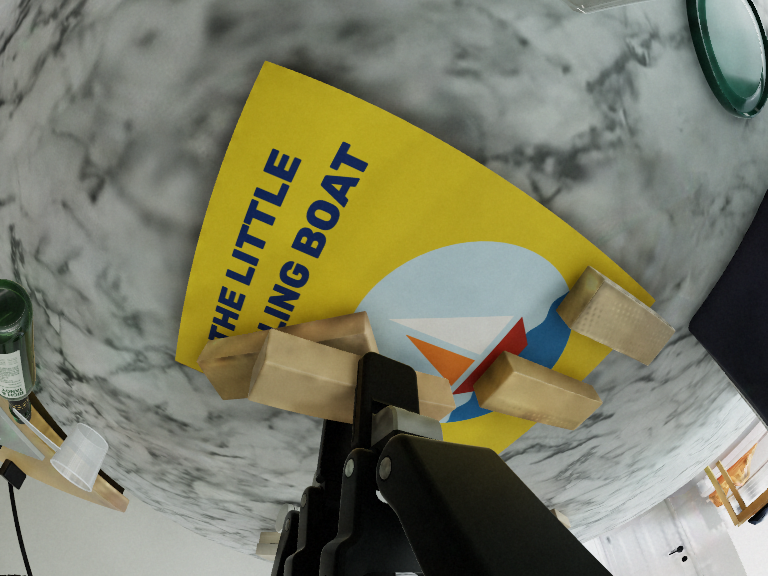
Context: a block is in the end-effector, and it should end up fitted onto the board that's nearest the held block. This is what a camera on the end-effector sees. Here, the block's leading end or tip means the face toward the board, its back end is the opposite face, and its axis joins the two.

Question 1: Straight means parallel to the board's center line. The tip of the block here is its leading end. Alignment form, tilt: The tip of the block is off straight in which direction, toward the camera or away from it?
The tip is off straight by 10° toward the camera.
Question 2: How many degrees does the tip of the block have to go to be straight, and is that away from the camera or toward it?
10°, away from the camera
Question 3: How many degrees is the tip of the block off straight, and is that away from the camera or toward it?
10°, toward the camera
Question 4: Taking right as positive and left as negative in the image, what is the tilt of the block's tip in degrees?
-4°
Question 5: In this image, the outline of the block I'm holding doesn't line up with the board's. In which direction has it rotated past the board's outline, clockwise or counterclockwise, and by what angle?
Clockwise, 3°.
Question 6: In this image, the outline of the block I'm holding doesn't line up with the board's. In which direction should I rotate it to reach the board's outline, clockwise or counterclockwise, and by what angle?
Counterclockwise, 3°.
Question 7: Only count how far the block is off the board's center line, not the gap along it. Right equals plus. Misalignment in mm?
-25 mm
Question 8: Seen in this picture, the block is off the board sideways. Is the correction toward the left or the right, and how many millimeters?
Toward the right, 25 mm
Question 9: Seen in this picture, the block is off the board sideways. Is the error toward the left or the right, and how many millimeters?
Toward the left, 25 mm
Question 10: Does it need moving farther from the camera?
Yes.
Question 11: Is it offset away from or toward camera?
Toward
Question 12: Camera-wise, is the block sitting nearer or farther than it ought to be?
nearer
